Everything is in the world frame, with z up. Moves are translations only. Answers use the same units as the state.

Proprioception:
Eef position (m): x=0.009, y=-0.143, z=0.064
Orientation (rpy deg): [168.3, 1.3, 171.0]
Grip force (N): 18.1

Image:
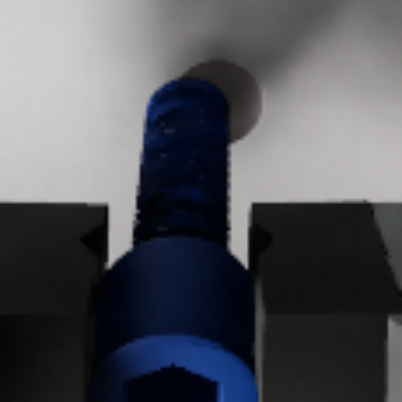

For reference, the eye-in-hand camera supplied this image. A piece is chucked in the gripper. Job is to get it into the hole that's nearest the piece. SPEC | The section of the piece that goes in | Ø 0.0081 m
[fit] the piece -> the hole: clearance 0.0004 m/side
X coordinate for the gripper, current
0.009 m
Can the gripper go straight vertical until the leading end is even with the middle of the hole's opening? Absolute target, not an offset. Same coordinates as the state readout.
x=0.009, y=-0.143, z=0.063
